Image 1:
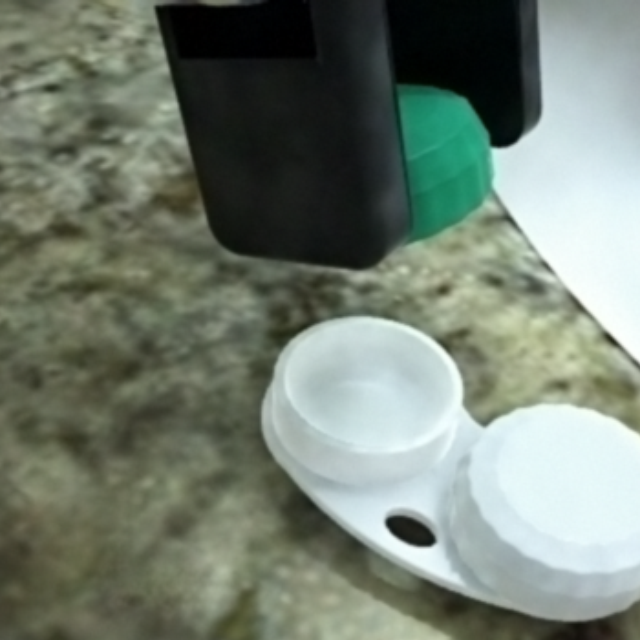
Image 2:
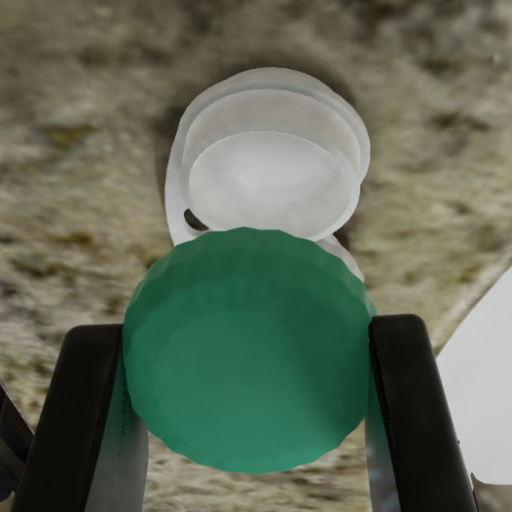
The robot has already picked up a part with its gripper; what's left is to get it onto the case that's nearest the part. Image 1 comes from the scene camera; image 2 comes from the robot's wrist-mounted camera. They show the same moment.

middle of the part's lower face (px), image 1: (366, 199)
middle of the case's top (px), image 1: (370, 380)
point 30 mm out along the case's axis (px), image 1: (393, 208)
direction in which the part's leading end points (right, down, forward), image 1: [0.15, 0.79, 0.59]
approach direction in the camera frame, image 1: [-0.17, 0.65, 0.74]
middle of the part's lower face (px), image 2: (253, 338)
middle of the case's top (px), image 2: (269, 191)
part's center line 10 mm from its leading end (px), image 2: (247, 387)
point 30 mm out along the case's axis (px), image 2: (252, 362)
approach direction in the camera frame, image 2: [0.05, -0.79, 0.61]
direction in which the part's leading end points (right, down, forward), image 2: [0.02, -0.50, 0.87]
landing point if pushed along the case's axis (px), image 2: (269, 172)
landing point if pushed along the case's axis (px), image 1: (347, 366)
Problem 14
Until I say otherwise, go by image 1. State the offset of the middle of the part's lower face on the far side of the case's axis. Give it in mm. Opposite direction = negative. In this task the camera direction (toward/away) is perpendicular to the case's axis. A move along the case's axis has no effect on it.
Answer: 2.1
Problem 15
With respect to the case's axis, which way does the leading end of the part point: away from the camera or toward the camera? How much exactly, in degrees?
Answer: toward, 12.4 deg
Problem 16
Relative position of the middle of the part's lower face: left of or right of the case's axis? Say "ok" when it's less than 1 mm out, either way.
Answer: left
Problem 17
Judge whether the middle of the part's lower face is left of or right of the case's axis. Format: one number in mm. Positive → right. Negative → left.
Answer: -3.5
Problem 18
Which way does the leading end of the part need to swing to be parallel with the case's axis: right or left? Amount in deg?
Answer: left, 18.6 deg
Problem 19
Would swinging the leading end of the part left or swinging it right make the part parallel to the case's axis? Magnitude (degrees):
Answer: left, 18.6 deg
